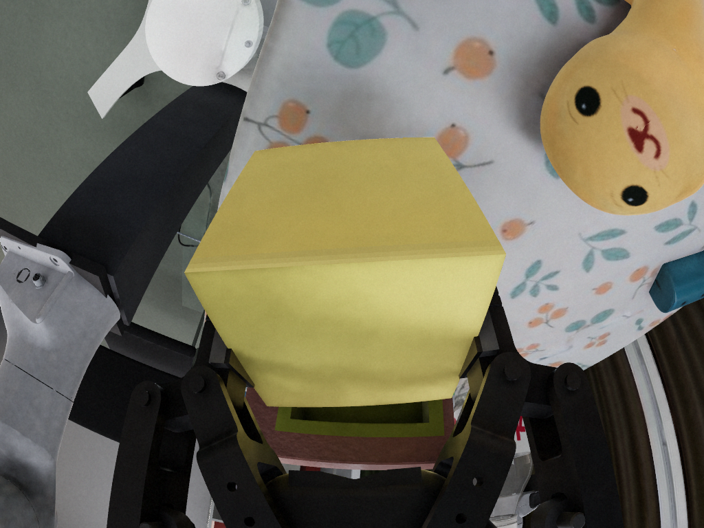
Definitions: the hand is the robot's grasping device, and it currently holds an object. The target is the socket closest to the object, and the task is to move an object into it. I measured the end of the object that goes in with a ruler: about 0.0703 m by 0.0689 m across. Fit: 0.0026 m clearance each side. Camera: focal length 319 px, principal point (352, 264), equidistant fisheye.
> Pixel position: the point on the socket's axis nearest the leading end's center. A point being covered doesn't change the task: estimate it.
(355, 315)
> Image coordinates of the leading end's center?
(356, 332)
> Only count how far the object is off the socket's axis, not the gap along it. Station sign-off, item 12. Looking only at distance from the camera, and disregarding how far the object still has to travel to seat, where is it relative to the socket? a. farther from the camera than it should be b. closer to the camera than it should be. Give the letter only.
b
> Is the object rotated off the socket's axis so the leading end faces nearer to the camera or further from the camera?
nearer
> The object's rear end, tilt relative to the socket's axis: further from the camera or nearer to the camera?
further
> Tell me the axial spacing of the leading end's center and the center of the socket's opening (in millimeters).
51.6
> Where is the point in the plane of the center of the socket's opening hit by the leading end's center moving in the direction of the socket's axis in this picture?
(362, 376)
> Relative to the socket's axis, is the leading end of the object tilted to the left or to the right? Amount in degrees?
1 degree left
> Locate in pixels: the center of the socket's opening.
(361, 361)
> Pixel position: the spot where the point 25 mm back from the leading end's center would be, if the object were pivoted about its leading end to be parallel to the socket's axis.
(351, 299)
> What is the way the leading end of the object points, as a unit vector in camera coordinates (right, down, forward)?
[0.07, 0.74, 0.66]
